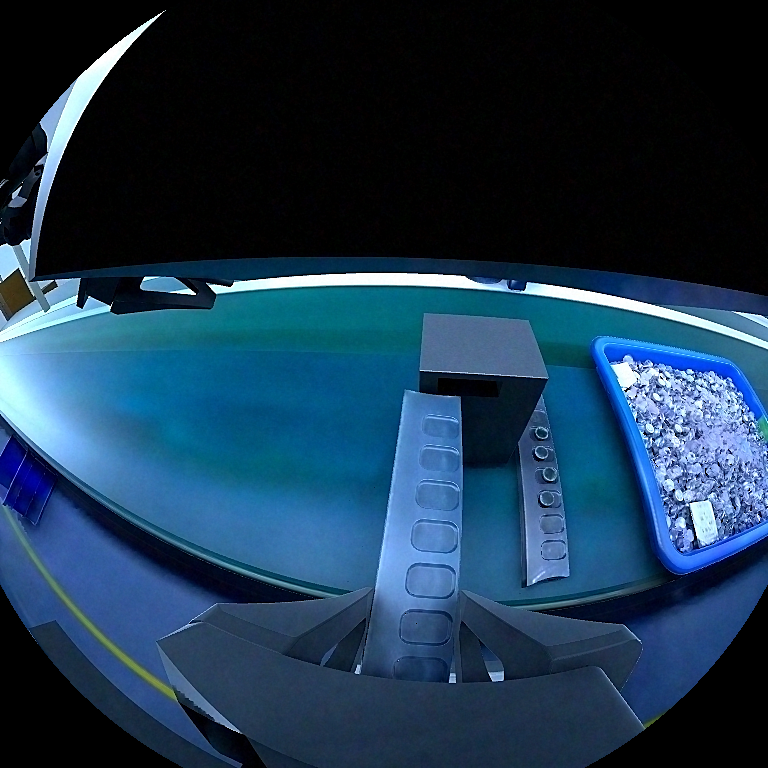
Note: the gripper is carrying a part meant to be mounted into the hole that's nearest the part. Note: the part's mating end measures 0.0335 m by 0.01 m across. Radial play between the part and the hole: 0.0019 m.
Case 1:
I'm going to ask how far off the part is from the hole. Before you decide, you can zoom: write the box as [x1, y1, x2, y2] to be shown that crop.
[320, 290, 600, 570]
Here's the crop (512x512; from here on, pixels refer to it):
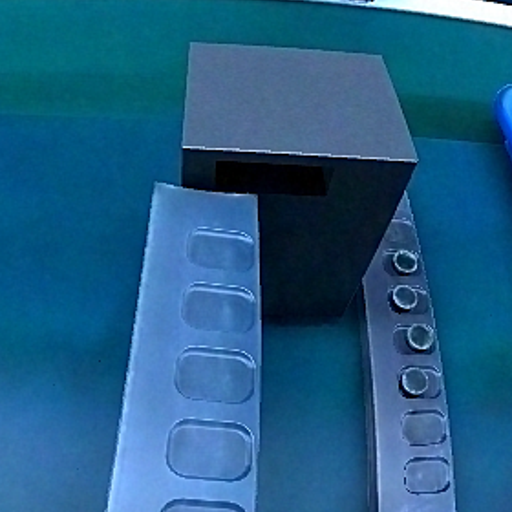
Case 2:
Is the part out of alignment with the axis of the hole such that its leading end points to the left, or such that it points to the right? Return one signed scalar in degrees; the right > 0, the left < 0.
-0.4
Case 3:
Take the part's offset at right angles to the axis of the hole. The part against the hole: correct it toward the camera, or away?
toward the camera
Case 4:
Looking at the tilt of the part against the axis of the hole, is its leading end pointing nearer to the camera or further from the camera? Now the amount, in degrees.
2.4 deg further
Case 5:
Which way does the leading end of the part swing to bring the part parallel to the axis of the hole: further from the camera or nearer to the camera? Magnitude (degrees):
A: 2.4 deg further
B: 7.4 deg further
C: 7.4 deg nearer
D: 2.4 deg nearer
D
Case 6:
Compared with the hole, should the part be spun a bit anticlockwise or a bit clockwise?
anticlockwise
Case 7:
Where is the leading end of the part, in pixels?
(204, 197)
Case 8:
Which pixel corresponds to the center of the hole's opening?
(273, 179)
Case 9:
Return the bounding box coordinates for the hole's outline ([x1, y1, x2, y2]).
[213, 160, 334, 196]
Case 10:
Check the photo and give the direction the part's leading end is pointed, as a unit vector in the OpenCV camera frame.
[0.14, -0.70, 0.70]
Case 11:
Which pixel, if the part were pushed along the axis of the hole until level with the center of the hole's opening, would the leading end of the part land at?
(204, 196)
